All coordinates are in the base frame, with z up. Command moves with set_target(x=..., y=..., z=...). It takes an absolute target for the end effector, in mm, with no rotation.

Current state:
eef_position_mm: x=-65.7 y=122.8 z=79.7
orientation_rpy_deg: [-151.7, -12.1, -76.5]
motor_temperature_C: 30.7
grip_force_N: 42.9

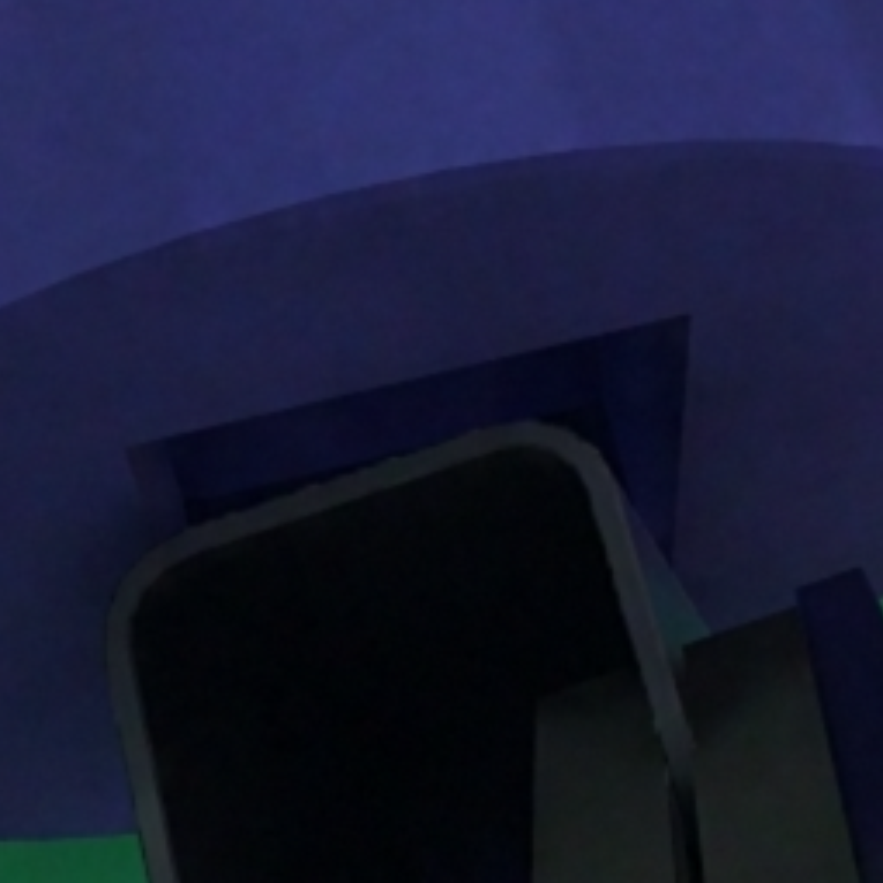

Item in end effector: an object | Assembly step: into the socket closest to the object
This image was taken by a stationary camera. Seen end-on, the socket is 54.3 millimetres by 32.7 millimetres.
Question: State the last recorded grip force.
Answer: 42.9 N

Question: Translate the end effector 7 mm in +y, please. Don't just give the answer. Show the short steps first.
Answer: Now at x=-65.7 y=122.8 z=79.7
Move by x=0.0 y=7.0 z=0.0
x: -65.7 + 0.0 = -65.7
y: 122.8 + 7.0 = 129.8
z: 79.7 + 0.0 = 79.7
So: set_target(x=-65.7, y=129.8, z=79.7)
